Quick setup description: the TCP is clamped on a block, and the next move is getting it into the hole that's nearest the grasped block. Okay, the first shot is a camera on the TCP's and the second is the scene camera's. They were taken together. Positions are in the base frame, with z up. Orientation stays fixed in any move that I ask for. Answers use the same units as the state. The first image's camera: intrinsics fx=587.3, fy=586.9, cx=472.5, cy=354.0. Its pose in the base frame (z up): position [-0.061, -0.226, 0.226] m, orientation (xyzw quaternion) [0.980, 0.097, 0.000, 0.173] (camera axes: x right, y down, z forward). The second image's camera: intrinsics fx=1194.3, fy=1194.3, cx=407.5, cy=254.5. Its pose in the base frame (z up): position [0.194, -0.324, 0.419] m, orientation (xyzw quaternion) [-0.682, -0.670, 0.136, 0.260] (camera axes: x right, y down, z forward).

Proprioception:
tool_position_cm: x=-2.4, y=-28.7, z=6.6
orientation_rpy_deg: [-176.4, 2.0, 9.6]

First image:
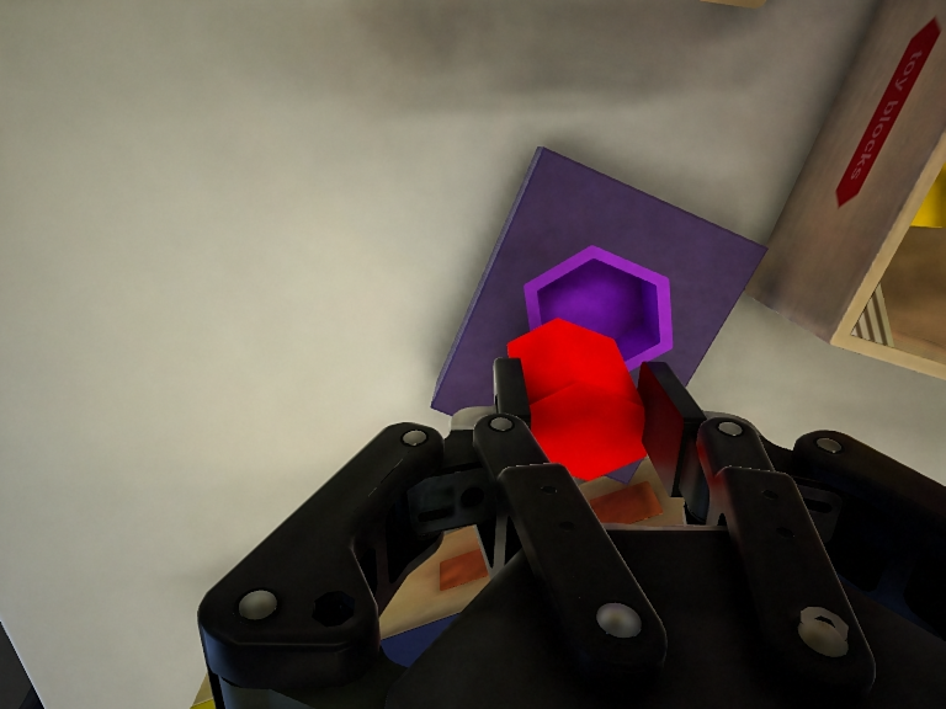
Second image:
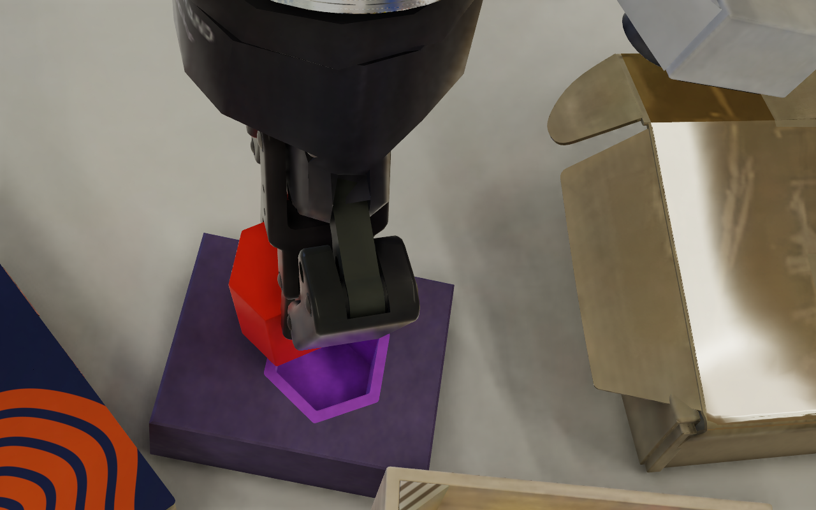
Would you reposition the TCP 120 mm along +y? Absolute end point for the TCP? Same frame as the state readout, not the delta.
x=-2.4, y=-16.7, z=6.6
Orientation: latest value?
[-176.4, 2.0, 9.6]
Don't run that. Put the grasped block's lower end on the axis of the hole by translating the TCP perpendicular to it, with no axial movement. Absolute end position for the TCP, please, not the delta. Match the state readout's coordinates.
x=-1.4, y=-27.1, z=6.6
